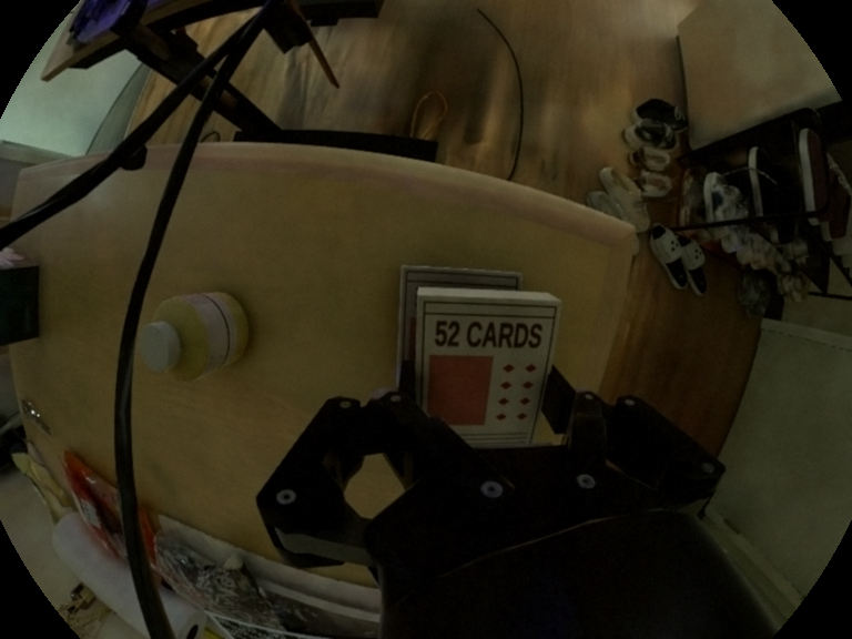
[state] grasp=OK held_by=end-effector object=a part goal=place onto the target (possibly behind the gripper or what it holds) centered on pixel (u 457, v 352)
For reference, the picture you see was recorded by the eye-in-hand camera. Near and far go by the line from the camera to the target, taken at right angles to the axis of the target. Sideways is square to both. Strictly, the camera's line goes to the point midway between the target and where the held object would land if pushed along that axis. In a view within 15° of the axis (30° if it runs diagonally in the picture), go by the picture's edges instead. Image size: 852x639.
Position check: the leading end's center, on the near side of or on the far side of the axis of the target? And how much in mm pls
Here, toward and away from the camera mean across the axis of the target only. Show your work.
Leading end at [478, 374], target at [457, 352]
Gap along the axis ≈ 8.7 mm
Pushed straight on, it lands at [475, 369]
Its miss has a component of 22.4 px to the far side
Scale that way ≈ 1.75 px/mm
Offset = 22.4 / 1.75 = 12.8 mm
=> far side, 12.8 mm
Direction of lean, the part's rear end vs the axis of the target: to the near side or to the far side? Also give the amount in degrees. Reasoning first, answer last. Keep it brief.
If it were straight, the part would be seen about 19° from end-on
It's seen about 28° from end-on
Its rear end leans 28 - 19 = 9° to the far side, so its leading end points to the near side
=> far side, 9 degrees
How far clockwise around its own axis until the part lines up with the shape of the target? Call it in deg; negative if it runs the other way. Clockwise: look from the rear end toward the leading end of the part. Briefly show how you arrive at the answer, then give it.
Across its leading end, its midline runs from [415, 372] to [536, 374]
Matched to the target, that would run from [415, 372] to [536, 375]
So it's rolled about 1° counterclockwise
=> 1
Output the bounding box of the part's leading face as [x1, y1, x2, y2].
[414, 286, 548, 441]
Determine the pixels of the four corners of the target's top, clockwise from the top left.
[400, 264], [523, 272], [507, 428], [395, 424]
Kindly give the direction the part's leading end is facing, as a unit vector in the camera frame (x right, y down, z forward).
[-0.01, -0.29, 0.96]
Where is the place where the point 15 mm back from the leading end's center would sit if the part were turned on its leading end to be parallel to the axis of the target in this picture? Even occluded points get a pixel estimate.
[482, 383]
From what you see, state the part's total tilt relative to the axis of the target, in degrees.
9 degrees
